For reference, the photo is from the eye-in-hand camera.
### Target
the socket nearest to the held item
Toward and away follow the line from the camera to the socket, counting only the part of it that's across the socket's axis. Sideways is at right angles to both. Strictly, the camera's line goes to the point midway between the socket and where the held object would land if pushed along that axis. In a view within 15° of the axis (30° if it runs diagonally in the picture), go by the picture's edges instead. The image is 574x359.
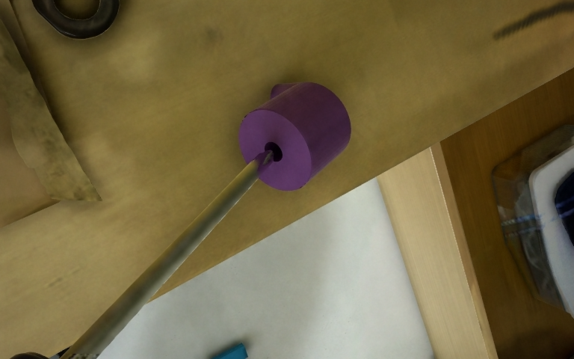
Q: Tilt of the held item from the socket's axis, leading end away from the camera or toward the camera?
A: Away
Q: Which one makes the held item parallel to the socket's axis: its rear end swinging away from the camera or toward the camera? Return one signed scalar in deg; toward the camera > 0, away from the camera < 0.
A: -7
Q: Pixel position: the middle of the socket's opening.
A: (273, 151)
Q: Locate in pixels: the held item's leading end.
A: (270, 152)
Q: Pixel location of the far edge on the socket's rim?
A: (267, 156)
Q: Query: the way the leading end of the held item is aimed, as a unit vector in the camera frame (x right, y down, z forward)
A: [0.41, -0.51, 0.75]
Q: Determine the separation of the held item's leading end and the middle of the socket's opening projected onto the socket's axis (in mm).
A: 1.5 mm
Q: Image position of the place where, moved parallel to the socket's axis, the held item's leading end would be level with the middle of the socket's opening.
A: (273, 150)
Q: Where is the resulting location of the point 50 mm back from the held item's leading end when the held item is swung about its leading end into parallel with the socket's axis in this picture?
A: (173, 223)
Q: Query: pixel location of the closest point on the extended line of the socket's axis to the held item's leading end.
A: (271, 153)
